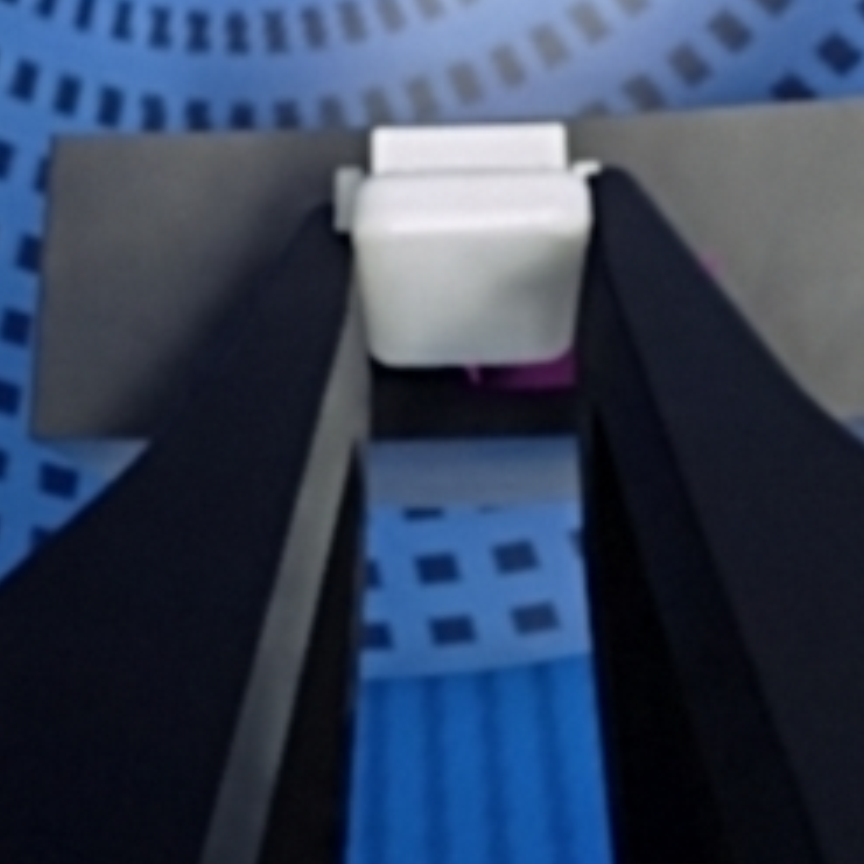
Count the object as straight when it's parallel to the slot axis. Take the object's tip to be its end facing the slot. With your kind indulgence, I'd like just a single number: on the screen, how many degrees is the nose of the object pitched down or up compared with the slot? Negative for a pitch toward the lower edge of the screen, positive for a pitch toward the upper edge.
-8°

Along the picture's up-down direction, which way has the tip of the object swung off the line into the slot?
Downward

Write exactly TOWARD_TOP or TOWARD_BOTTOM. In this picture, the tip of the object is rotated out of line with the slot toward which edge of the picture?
TOWARD_BOTTOM

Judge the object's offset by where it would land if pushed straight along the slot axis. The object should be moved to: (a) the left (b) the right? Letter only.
b

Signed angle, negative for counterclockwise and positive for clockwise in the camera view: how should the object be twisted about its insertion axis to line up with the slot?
2°

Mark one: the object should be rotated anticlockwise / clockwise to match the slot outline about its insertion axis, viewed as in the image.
clockwise

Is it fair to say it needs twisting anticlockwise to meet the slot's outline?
No

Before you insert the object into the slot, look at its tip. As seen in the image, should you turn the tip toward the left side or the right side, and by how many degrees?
The right side, 7 degrees

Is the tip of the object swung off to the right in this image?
No.

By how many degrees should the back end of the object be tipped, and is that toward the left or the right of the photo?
7°, toward the left.
